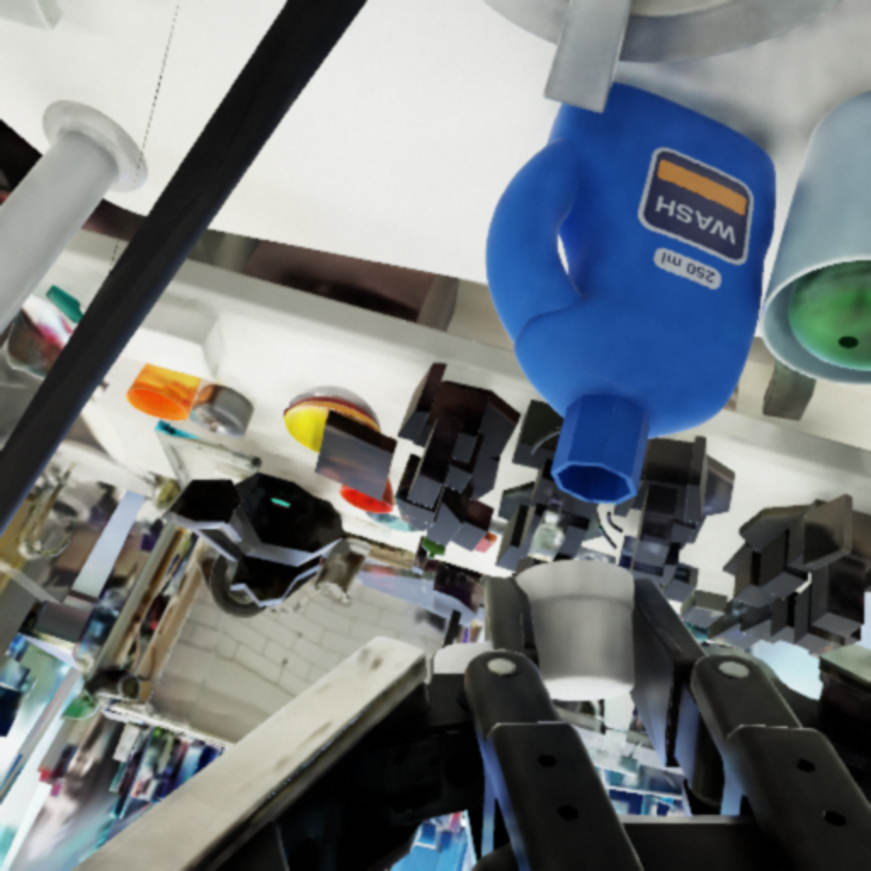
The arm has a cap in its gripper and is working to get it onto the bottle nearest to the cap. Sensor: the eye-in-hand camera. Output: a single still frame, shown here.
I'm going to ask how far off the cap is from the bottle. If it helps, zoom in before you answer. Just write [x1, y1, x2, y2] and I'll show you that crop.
[480, 370, 840, 730]
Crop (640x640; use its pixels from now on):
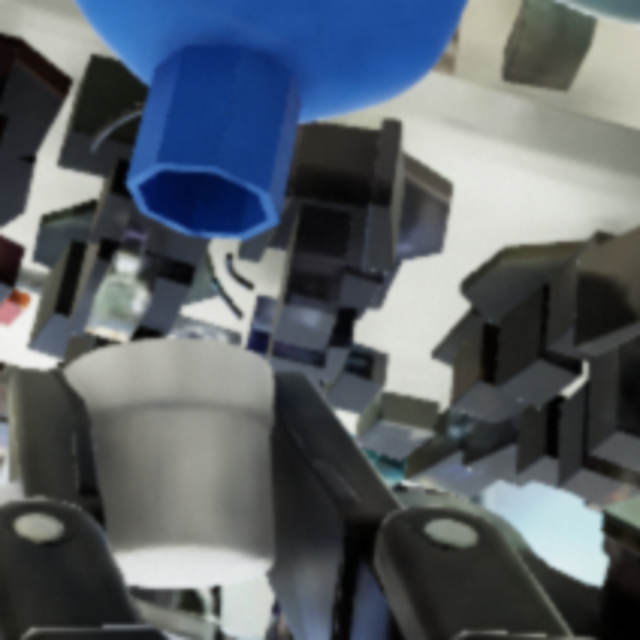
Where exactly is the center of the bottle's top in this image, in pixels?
(201, 202)
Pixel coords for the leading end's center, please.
(165, 376)
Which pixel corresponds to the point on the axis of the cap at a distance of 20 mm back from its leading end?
(177, 542)
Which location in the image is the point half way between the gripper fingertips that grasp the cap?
(156, 439)
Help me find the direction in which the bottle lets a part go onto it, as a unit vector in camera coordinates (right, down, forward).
[0.29, -0.83, 0.47]
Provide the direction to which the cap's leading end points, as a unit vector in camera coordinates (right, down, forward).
[0.03, -0.85, 0.52]
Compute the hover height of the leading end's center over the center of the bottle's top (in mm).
24 mm
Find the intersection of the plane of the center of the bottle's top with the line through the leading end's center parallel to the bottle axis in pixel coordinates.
(203, 203)
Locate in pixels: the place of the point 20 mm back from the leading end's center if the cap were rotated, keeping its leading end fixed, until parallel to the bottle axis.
(130, 536)
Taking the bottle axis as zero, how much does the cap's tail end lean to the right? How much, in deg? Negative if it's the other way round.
15
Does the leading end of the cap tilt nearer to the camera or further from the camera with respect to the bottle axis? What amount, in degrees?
further, 1 degree
